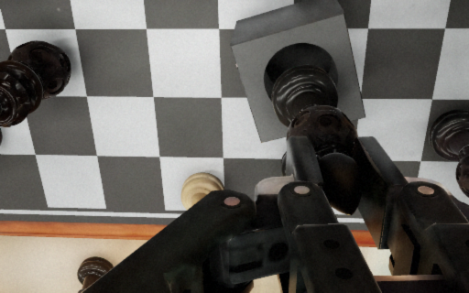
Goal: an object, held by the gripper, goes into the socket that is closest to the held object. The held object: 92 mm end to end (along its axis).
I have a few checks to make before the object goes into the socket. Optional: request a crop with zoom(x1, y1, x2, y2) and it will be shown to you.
zoom(180, 0, 450, 270)
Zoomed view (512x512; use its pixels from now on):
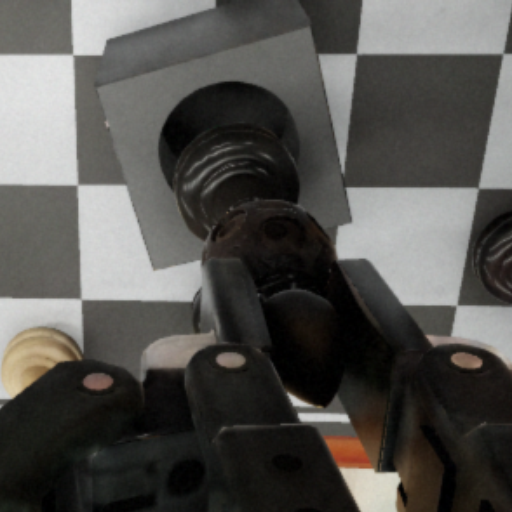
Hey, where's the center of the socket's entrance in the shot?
(229, 151)
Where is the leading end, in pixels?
(231, 178)
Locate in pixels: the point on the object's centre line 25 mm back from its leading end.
(248, 223)
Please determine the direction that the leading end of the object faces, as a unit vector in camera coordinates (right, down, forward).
[-0.03, -0.49, 0.87]
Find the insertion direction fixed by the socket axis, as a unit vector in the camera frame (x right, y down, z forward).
[0.07, -0.47, 0.88]
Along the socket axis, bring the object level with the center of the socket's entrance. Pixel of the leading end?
(231, 176)
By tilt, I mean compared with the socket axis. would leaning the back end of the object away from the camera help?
no
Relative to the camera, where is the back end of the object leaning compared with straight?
Away from the camera
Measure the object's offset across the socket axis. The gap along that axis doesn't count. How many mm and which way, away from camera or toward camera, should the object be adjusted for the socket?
6.5 mm toward the camera.
